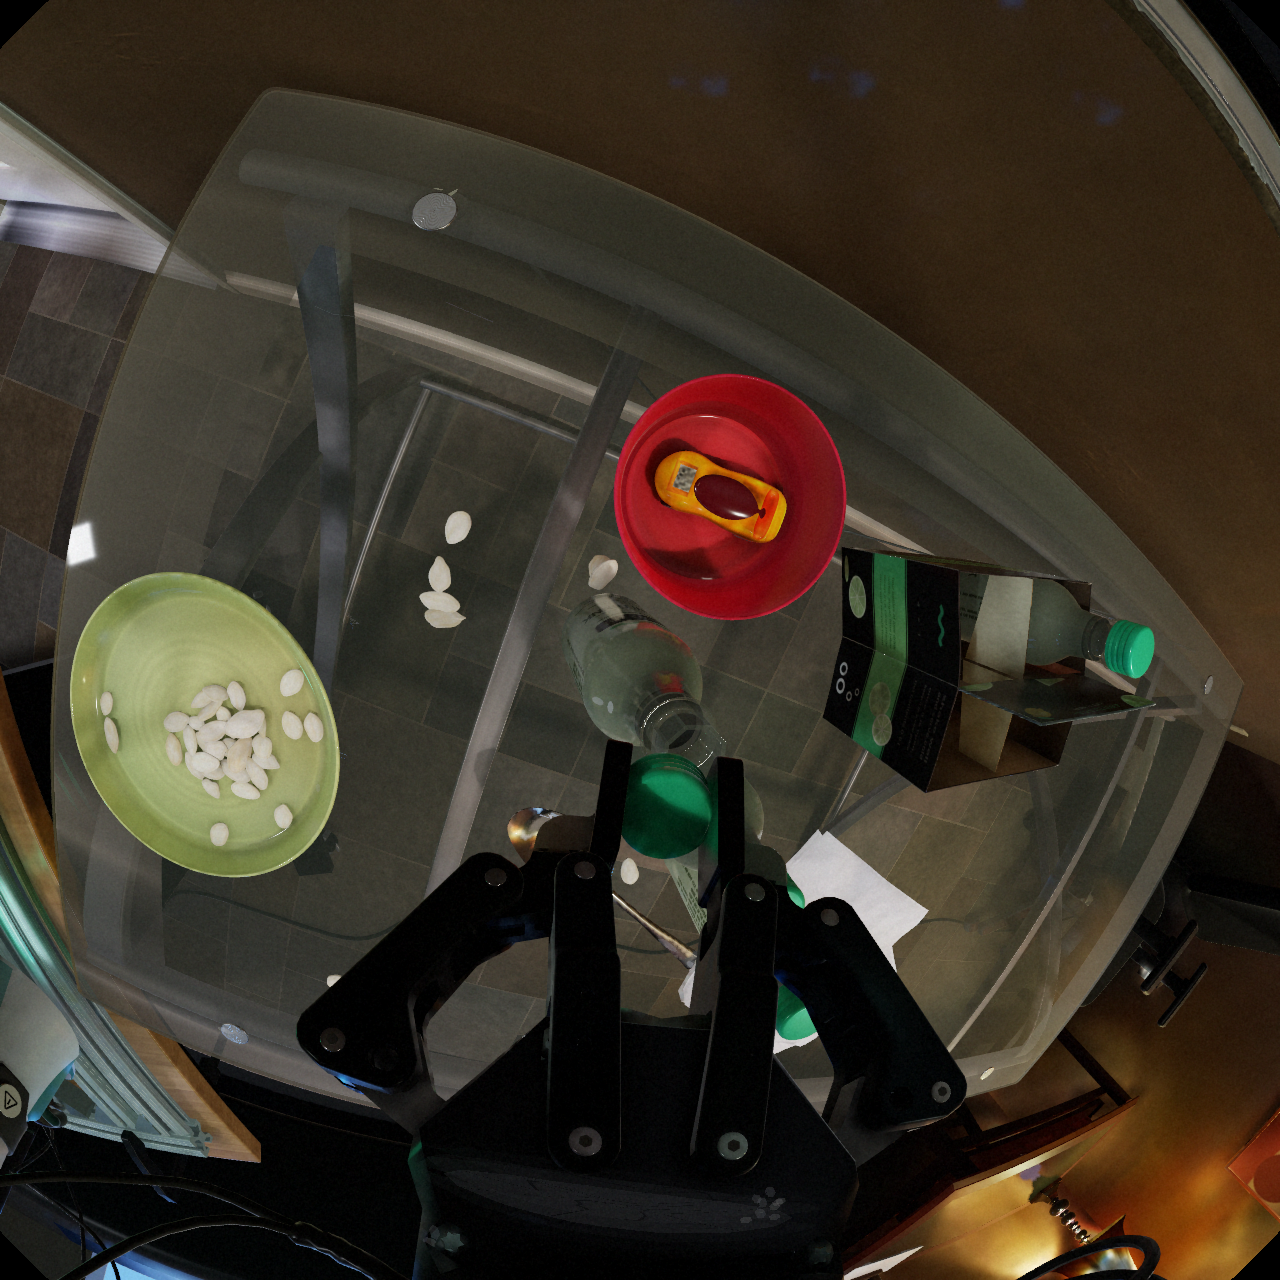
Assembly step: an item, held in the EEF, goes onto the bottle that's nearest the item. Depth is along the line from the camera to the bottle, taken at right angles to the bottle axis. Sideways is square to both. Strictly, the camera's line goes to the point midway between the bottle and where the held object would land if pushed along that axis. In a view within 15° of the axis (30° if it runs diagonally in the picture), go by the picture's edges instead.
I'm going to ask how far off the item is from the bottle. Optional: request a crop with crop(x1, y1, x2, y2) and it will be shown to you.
crop(570, 670, 770, 870)
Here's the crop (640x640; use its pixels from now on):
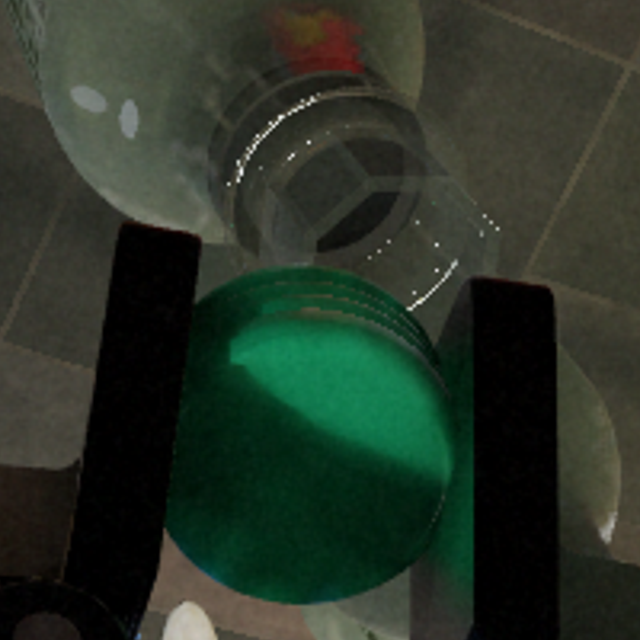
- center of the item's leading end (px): [296, 397]
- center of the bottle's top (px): [398, 274]
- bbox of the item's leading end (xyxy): [150, 259, 441, 527]
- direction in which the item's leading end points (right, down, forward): [-0.02, -0.13, 0.99]
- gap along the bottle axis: 6.4 mm
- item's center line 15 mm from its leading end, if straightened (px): [342, 479]
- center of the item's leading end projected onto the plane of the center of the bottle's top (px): [278, 365]
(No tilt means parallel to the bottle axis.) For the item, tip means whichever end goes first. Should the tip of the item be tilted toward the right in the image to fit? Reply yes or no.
no
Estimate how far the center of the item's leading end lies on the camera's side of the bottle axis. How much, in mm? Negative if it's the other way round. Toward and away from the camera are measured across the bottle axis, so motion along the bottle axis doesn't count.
-1.2
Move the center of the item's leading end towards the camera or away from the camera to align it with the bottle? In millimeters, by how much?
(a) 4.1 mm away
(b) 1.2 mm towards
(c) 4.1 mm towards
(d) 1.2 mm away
b
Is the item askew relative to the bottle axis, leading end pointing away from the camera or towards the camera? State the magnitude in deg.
away, 11°
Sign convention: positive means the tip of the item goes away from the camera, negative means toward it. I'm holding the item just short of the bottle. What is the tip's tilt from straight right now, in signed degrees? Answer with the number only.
11
